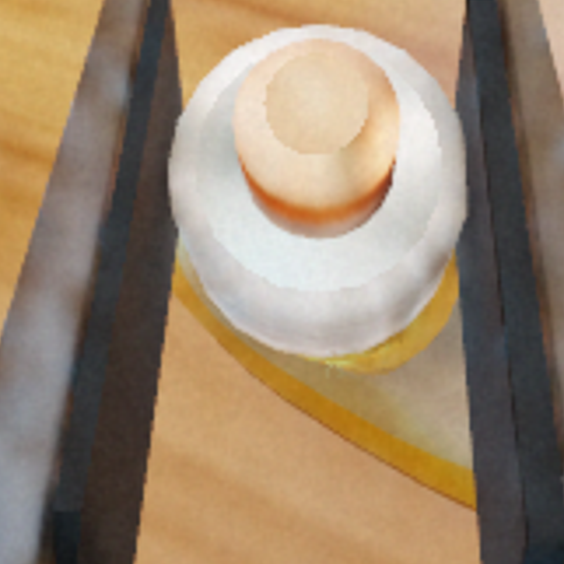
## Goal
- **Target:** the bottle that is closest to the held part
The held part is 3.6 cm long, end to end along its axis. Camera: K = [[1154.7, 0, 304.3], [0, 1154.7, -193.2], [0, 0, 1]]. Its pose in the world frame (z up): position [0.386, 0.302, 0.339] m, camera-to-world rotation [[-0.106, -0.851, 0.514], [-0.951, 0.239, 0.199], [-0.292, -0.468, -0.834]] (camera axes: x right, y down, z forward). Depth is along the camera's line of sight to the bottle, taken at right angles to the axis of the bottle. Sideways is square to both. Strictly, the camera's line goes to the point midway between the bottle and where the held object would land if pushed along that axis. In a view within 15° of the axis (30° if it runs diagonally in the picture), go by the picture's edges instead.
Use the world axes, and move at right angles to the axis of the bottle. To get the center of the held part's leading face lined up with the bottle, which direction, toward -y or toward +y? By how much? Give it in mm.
0.4 mm +y
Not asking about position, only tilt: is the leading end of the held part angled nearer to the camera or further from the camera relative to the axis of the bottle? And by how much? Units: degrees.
11° further
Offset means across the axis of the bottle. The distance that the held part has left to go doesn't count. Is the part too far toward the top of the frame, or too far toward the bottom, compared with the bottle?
Too far toward the top
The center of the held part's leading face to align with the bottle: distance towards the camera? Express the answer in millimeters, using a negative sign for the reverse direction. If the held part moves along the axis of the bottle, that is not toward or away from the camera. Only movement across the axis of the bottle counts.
1.5
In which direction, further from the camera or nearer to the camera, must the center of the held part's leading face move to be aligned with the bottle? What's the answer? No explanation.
nearer
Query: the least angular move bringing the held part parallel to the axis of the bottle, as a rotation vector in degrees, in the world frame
[-16, -3, 0]
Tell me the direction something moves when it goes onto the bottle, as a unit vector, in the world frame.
[0.00, 0.00, -1.00]
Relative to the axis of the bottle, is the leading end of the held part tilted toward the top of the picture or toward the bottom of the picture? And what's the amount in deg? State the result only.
12° down
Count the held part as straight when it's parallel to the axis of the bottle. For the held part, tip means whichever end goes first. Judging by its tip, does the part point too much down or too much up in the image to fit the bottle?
down
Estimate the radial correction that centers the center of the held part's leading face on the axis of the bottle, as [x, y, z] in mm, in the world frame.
[-3.0, 0.4, 0.0]
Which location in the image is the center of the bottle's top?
(333, 245)
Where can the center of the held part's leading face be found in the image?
(320, 210)
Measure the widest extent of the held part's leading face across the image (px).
278
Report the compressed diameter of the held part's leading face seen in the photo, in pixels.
267
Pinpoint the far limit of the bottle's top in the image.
(247, 193)
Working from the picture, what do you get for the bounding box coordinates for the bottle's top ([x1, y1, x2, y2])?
[233, 136, 438, 362]
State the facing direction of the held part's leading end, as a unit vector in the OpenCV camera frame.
[0.02, 0.55, 0.83]
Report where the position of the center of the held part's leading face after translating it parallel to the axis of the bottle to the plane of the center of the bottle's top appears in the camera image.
(333, 218)
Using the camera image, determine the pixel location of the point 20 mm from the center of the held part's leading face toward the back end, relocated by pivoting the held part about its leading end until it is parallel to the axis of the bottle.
(264, 175)
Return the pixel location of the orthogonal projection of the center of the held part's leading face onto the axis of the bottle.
(320, 238)
